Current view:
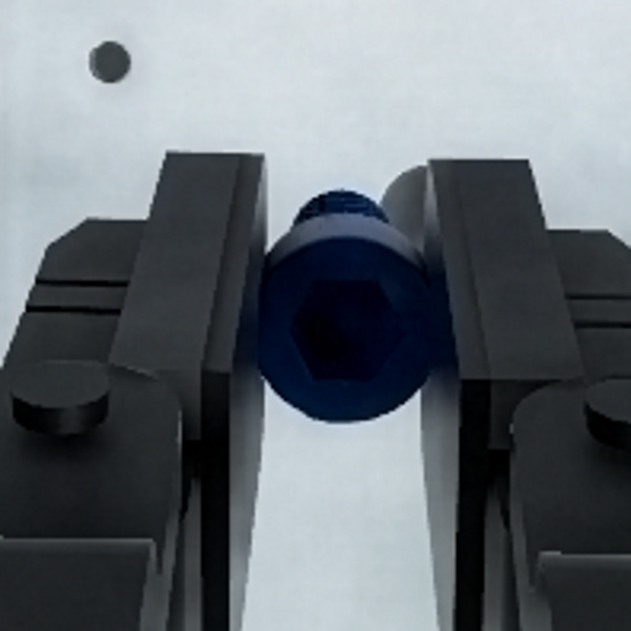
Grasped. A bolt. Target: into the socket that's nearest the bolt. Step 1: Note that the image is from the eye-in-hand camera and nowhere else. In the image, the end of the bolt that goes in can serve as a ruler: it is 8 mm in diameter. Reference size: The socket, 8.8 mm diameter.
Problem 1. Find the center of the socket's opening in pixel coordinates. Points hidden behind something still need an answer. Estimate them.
(428, 216)

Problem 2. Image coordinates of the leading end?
(340, 240)

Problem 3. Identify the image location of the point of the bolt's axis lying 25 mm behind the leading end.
(344, 319)

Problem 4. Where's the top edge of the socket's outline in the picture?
(428, 166)

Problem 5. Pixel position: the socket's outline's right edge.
(478, 216)

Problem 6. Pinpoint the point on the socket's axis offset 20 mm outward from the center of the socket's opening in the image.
(438, 247)

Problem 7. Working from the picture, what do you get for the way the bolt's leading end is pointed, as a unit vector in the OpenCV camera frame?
[0.04, -0.07, 1.00]

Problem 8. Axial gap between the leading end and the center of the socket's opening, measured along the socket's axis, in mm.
Hard to tell when looking along the axis: probably 15 to 36 mm. A side view would help.

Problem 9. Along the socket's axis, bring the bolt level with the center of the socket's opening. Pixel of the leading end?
(340, 199)

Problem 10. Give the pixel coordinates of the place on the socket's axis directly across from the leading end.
(442, 259)

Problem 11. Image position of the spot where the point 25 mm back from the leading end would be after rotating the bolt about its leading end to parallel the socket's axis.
(341, 291)

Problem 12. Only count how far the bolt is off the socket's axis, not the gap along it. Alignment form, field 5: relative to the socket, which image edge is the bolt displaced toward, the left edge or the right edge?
Left edge

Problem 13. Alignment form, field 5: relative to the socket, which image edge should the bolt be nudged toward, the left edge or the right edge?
Right edge

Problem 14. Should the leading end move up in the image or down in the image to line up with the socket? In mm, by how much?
Down, 1.4 mm

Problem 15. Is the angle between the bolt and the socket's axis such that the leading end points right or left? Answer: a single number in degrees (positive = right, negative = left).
-1

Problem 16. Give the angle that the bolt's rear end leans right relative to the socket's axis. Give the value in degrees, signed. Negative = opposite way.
1

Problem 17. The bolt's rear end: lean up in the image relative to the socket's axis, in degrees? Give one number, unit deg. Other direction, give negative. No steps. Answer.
-4

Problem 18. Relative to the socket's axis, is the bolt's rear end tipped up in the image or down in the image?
Down
